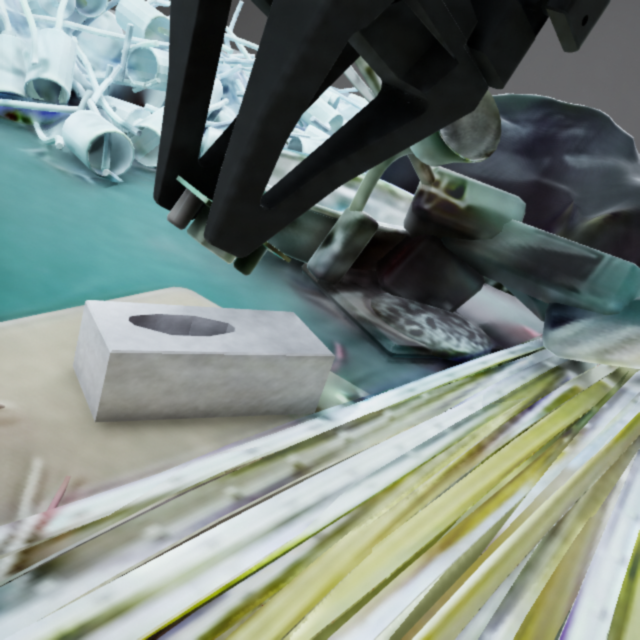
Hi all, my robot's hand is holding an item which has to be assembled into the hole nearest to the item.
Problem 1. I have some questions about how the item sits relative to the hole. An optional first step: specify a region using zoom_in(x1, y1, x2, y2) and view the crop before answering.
zoom_in(110, 180, 320, 390)
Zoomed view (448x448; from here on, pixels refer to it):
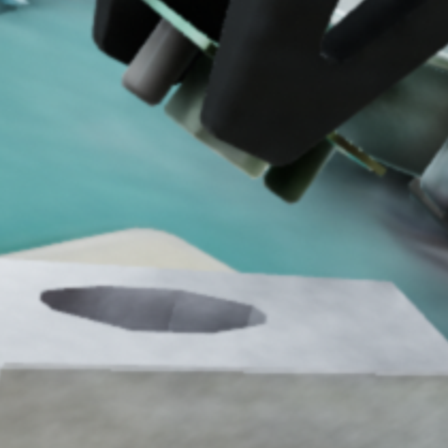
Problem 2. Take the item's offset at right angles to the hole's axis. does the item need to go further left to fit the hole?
yes
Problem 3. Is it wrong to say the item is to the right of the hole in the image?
No
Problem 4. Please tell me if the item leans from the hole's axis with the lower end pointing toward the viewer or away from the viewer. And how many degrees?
20.2° toward
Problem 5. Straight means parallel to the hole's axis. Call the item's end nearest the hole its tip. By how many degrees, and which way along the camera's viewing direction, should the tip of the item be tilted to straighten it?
20.2° away from the camera
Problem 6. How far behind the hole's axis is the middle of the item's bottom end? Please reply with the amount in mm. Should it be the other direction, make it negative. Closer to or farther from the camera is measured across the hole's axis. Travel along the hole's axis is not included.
5.6
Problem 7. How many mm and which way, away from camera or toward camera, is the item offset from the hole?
5.6 mm away from the camera.
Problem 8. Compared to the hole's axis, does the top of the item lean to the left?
No
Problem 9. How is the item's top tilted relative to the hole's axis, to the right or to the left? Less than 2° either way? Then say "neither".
Right
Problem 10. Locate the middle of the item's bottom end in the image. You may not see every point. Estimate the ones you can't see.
(209, 150)
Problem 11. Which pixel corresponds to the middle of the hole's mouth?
(159, 309)
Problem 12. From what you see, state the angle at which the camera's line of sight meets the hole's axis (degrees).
64.2
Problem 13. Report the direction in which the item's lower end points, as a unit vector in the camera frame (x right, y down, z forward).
[-0.55, 0.83, -0.02]
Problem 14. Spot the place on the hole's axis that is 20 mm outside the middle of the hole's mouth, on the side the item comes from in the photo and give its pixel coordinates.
(195, 170)
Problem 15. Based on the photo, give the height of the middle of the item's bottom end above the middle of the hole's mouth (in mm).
21.1
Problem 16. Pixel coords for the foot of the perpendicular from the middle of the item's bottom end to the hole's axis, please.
(197, 162)
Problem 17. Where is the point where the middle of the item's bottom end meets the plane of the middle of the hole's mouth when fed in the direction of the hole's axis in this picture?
(171, 294)
